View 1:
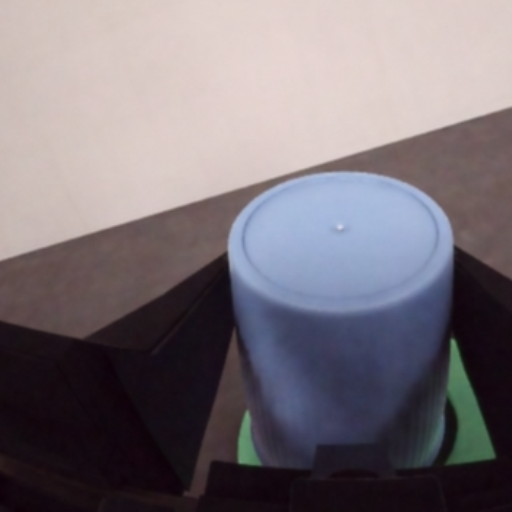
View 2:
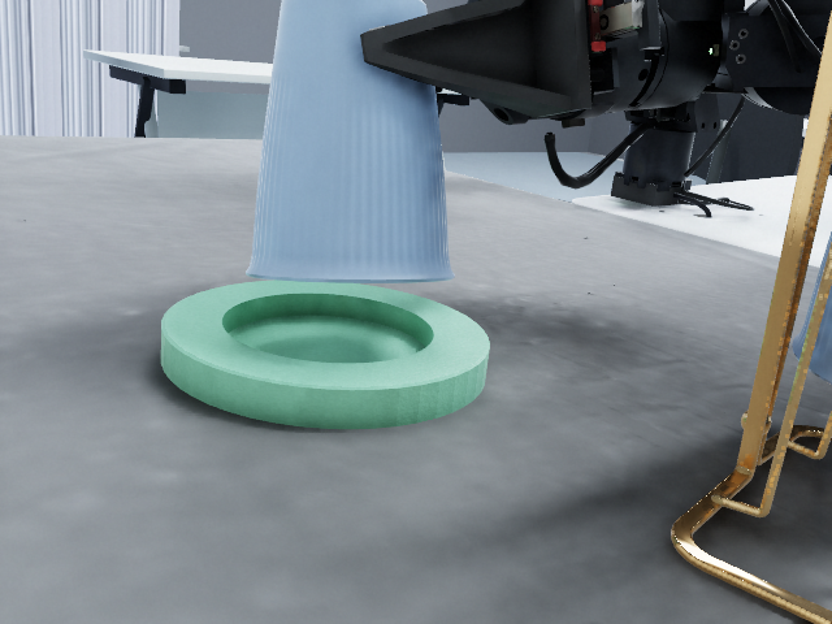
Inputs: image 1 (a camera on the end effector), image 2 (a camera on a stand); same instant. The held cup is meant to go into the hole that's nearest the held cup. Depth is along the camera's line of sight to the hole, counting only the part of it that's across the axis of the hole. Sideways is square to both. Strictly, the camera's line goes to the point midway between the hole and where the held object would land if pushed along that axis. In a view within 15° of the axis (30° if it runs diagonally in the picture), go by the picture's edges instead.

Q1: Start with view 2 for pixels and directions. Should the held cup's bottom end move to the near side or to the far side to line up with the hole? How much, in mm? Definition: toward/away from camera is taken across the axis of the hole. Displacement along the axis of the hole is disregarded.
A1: far side, 1 mm
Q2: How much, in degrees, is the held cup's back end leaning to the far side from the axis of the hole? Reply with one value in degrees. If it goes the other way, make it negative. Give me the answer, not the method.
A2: 12
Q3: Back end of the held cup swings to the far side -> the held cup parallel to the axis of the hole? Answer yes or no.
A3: no
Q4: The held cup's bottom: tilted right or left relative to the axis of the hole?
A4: right
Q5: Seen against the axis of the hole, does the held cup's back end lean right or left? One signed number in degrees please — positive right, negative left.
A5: -4
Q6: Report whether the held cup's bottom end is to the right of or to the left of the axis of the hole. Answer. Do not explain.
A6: right
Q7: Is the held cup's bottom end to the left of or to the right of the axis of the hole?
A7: right
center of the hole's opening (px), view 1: (366, 425)
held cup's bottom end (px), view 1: (347, 418)
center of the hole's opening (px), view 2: (329, 324)
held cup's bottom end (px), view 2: (351, 277)
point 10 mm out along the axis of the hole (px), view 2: (331, 301)
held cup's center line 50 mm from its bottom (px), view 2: (352, 152)
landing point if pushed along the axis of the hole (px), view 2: (347, 326)
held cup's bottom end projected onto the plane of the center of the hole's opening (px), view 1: (357, 437)
